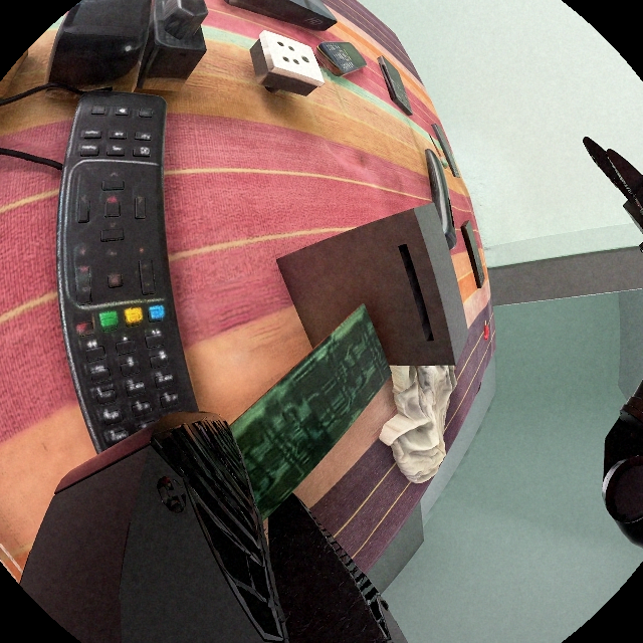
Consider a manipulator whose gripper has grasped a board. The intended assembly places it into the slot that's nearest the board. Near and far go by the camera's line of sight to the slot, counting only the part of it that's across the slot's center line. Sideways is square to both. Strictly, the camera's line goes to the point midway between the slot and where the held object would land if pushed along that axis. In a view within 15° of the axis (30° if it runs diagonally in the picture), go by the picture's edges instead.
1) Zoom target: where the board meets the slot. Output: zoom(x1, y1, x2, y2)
zoom(100, 130, 460, 490)
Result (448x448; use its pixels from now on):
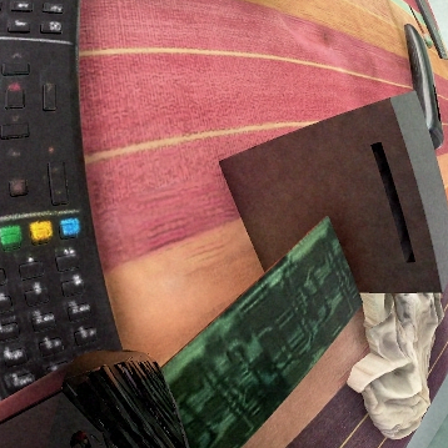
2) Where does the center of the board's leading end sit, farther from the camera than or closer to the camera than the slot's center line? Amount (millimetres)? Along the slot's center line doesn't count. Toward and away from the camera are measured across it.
Farther, 28.4 mm
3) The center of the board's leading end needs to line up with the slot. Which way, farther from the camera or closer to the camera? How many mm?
Closer, 28.4 mm
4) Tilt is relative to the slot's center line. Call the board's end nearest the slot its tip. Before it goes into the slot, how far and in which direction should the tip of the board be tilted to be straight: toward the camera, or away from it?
10° away from the camera
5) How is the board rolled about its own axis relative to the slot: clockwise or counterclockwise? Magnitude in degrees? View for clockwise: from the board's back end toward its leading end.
Clockwise, 2°
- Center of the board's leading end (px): (346, 262)
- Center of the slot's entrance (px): (395, 205)
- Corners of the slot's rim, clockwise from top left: (370, 144), (381, 141), (415, 262), (405, 262)
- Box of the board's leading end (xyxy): [325, 215, 363, 302]
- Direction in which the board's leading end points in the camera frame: [0.63, -0.55, 0.54]
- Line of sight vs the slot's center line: 30°
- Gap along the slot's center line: 5.4 mm
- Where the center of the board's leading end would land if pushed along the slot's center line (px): (352, 255)
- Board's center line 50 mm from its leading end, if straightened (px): (260, 349)
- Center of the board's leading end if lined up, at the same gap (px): (389, 211)
